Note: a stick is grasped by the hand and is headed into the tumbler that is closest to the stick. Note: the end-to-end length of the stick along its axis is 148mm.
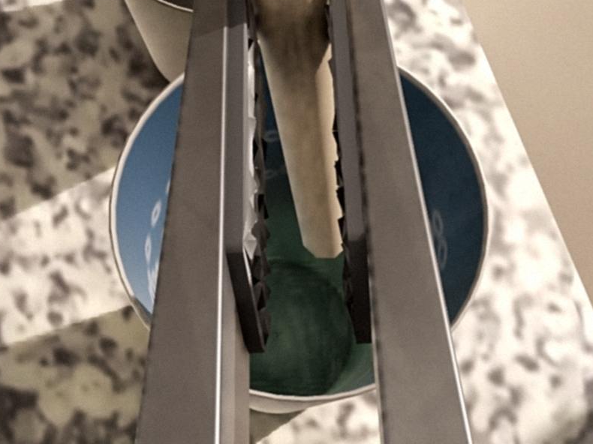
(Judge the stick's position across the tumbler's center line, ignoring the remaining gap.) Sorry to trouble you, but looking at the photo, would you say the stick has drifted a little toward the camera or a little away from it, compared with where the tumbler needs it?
toward
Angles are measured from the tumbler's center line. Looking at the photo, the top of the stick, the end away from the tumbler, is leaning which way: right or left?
left
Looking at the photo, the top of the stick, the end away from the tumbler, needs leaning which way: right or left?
right
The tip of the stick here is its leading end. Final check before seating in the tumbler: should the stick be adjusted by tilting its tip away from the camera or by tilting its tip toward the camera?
It should be adjusted by tilting its tip 2° toward the camera.
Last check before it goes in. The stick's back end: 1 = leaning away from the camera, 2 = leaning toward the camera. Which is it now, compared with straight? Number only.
2
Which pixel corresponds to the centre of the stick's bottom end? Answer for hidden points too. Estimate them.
(325, 236)
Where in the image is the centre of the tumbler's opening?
(301, 206)
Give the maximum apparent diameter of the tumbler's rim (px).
372
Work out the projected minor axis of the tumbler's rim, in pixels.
352
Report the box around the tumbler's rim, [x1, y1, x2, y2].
[114, 40, 484, 396]
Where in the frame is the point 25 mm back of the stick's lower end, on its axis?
(320, 202)
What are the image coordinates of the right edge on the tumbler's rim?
(484, 247)
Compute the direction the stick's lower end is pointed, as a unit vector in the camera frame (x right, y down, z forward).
[0.05, 0.41, 0.91]
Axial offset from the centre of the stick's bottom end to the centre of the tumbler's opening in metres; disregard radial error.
0.0017 m
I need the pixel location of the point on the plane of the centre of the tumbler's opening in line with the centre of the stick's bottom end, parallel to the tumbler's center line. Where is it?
(325, 238)
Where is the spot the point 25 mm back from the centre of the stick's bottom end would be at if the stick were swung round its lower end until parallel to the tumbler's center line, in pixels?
(335, 201)
